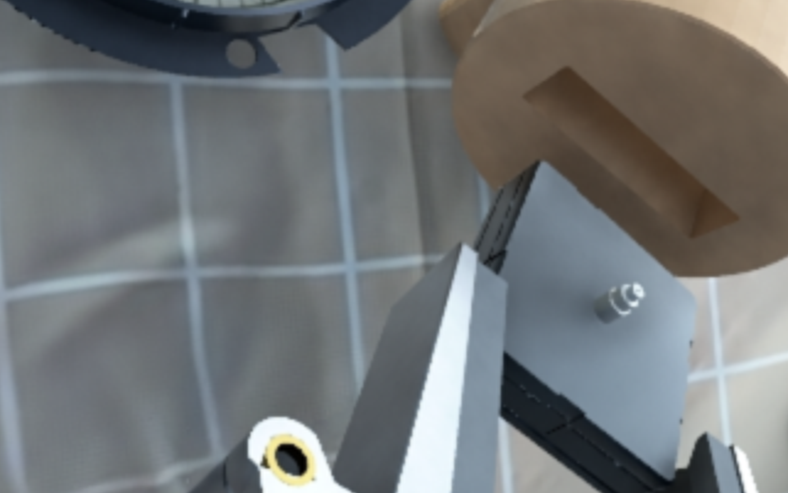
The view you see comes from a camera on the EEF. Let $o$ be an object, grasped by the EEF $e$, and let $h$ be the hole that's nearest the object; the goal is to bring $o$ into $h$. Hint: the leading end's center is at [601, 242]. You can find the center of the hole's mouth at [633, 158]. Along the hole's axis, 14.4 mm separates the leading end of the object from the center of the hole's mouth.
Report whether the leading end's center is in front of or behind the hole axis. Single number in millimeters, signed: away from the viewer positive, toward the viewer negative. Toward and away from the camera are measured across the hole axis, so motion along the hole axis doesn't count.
17.0

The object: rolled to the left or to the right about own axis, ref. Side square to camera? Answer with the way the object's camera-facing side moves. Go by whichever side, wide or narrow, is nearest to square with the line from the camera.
right

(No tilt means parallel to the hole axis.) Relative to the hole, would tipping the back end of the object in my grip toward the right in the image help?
No

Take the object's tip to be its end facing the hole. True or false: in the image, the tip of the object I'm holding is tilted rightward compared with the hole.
False

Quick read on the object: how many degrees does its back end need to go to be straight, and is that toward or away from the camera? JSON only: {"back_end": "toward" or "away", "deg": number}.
{"back_end": "away", "deg": 14}

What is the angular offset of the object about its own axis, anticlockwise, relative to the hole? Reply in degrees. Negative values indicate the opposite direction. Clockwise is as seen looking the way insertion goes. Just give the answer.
0

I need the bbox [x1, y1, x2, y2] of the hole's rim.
[520, 64, 742, 239]

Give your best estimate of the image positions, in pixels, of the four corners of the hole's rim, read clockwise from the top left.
[520, 96], [567, 64], [742, 219], [690, 239]

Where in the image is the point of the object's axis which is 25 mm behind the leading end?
[582, 315]

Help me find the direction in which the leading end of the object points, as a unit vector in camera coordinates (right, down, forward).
[0.19, -0.60, 0.78]

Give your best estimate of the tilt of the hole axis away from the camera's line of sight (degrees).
50°

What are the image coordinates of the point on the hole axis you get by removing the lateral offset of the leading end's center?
[616, 203]

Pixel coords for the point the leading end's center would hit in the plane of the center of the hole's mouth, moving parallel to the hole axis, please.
[618, 198]
